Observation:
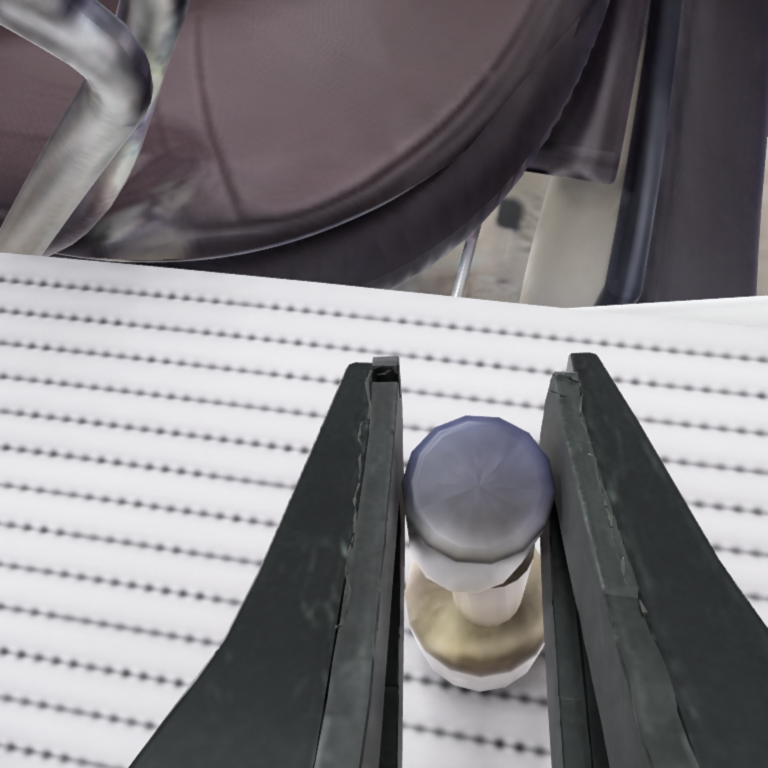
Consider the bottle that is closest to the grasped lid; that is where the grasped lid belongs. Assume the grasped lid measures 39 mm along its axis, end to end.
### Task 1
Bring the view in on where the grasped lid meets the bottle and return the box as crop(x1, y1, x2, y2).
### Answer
crop(310, 350, 610, 650)
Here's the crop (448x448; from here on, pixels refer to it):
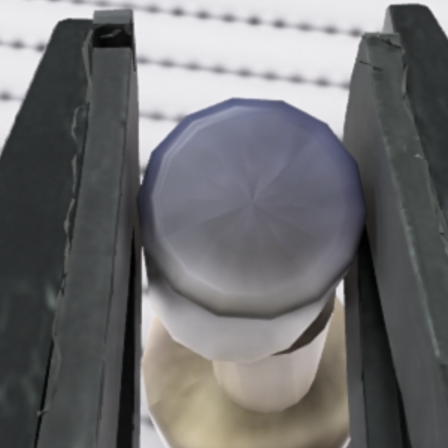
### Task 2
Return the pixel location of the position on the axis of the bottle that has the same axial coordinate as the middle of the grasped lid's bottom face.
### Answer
[269, 283]
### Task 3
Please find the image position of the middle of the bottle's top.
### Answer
[269, 288]
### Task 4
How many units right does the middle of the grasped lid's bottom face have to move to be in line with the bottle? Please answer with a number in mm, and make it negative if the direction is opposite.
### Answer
3
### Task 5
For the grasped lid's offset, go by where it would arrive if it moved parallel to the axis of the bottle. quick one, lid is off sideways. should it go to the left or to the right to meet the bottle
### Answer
to the right
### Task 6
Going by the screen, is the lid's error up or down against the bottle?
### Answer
The error is up on the screen.
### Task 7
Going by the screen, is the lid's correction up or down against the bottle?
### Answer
The correction is down on the screen.
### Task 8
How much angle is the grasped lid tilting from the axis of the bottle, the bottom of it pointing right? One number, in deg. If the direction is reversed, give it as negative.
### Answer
-2
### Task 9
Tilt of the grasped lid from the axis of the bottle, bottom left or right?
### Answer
left
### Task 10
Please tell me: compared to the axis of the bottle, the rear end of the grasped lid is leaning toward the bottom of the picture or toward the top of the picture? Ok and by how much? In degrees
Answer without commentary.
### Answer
down, 8°
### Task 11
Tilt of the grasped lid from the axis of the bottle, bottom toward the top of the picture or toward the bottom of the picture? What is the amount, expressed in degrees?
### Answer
up, 8°
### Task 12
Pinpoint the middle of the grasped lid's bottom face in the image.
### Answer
[235, 274]
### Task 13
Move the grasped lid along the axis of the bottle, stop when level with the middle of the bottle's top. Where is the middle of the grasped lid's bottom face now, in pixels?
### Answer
[235, 279]
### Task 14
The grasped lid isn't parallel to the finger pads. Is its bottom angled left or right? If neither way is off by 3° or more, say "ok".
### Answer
ok
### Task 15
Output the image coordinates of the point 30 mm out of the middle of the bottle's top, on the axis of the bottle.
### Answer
[274, 184]
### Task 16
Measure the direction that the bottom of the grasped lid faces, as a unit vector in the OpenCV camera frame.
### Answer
[0.07, 0.28, 0.96]
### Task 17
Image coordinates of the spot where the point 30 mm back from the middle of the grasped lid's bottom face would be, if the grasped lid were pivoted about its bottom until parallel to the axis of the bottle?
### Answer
[229, 164]
